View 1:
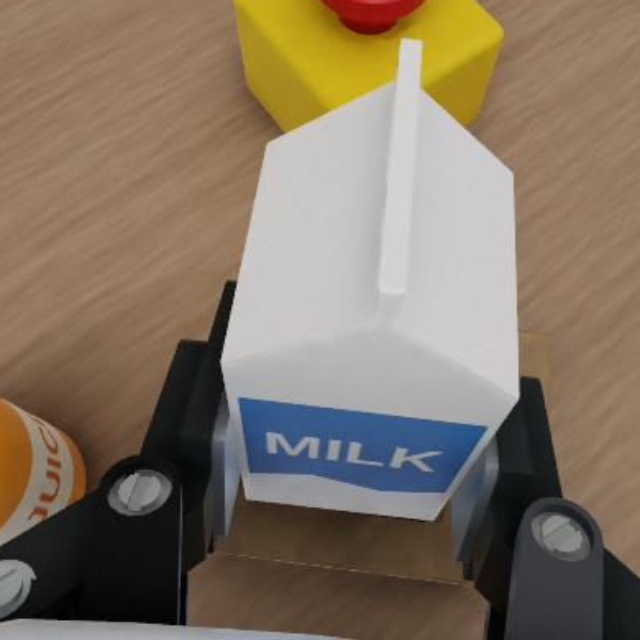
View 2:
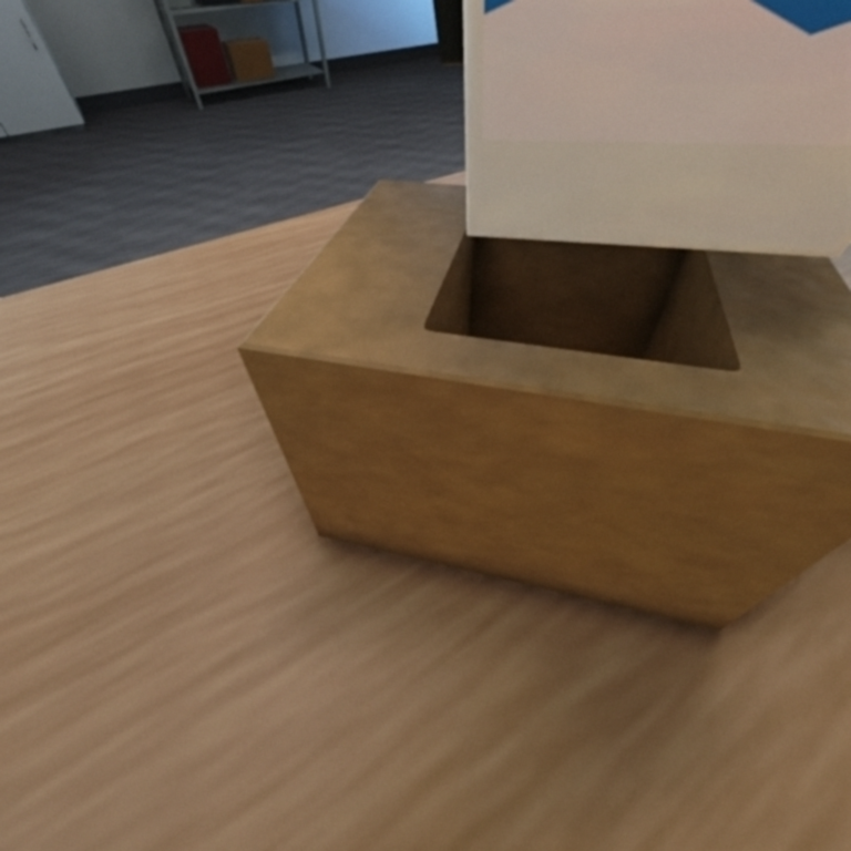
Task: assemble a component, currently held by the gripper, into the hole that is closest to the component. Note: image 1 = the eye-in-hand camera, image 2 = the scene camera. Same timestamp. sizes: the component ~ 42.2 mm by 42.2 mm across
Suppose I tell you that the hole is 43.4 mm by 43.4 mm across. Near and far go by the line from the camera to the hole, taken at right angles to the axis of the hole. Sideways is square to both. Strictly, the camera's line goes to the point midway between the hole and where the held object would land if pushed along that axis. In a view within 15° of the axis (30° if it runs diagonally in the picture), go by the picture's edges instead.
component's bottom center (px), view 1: (349, 420)
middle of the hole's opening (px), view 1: (366, 424)
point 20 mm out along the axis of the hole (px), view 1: (370, 409)
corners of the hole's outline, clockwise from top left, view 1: (295, 333), (455, 354), (443, 524), (268, 501)
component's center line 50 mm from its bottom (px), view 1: (368, 323)
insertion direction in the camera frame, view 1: [-0.04, 0.40, 0.92]
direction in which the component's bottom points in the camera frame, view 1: [-0.08, 0.54, 0.84]
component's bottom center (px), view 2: (636, 157)
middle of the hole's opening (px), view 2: (577, 271)
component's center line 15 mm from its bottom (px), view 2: (675, 22)
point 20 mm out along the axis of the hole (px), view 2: (609, 137)
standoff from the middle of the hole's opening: 16.9 mm
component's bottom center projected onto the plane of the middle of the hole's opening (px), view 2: (604, 266)
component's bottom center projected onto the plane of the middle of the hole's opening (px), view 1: (347, 432)
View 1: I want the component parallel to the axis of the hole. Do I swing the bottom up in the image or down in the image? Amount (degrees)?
up, 9°
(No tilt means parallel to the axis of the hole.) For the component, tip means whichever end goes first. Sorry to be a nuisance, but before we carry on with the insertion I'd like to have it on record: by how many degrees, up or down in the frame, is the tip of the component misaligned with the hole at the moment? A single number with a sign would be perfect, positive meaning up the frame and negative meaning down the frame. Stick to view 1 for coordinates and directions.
-9°
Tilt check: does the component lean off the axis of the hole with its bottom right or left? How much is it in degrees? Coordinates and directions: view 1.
left, 2°
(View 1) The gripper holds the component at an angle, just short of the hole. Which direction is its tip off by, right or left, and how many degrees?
Left, 2 degrees
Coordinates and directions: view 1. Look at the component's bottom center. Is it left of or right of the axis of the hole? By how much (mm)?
left, 4.8 mm
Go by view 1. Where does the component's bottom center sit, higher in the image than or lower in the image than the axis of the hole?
lower
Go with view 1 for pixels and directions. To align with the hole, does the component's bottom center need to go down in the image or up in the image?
up
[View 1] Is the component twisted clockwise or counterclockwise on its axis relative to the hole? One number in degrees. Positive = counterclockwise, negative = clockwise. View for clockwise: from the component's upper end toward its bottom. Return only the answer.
+1
